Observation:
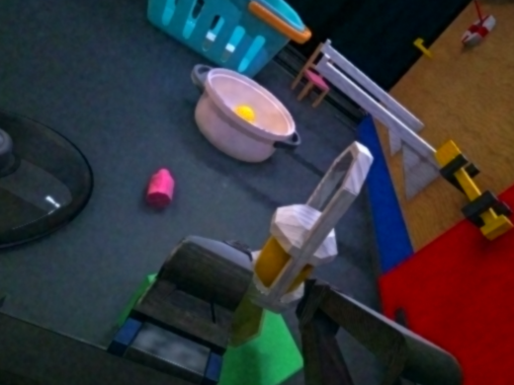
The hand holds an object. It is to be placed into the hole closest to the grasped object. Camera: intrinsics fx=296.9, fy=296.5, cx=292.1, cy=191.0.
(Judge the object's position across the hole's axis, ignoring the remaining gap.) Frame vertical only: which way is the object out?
Toward the bottom
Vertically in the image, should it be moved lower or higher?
Higher
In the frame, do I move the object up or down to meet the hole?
up
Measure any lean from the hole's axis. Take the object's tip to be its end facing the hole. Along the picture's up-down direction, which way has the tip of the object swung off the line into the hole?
Downward
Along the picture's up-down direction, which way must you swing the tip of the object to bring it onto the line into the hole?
Upward
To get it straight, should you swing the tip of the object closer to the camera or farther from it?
farther
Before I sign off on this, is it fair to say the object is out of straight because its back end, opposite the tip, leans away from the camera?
Yes
